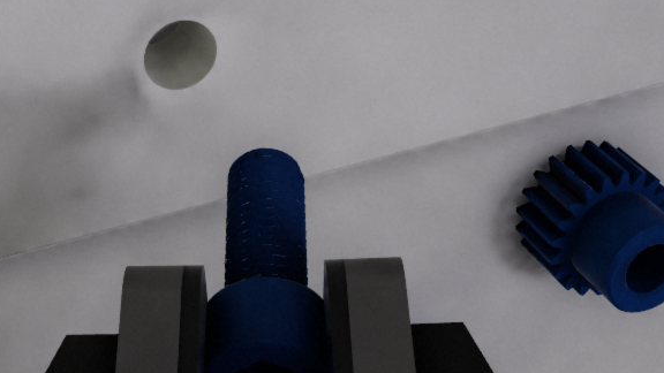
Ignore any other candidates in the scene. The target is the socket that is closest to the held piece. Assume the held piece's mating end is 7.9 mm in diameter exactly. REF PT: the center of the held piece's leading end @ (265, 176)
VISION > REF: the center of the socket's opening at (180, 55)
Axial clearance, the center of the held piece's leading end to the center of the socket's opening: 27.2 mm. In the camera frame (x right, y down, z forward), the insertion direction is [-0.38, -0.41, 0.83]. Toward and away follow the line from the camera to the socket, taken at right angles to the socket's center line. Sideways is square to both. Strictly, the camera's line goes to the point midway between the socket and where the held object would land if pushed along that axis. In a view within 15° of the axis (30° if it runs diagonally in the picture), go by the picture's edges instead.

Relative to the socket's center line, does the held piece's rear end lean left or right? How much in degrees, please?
24 degrees left
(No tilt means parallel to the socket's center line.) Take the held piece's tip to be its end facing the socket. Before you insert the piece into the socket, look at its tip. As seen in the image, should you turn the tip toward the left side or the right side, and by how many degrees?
The left side, 24 degrees
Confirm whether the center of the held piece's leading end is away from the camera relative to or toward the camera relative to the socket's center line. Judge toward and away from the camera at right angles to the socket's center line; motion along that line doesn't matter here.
Away
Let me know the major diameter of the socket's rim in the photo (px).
75
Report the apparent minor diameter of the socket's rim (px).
64
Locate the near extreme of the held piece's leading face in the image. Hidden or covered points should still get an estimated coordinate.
(247, 151)
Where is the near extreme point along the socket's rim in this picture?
(161, 29)
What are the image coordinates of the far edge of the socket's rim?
(200, 81)
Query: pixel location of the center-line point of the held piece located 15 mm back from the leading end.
(266, 282)
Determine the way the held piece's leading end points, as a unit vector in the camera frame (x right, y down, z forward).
[-0.01, -0.60, 0.80]
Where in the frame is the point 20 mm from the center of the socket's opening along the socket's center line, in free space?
(239, 132)
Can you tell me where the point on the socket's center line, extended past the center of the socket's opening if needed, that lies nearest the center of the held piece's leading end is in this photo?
(263, 164)
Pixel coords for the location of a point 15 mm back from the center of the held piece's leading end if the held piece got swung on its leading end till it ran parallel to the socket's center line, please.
(323, 253)
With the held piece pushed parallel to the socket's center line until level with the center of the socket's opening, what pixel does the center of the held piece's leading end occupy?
(183, 67)
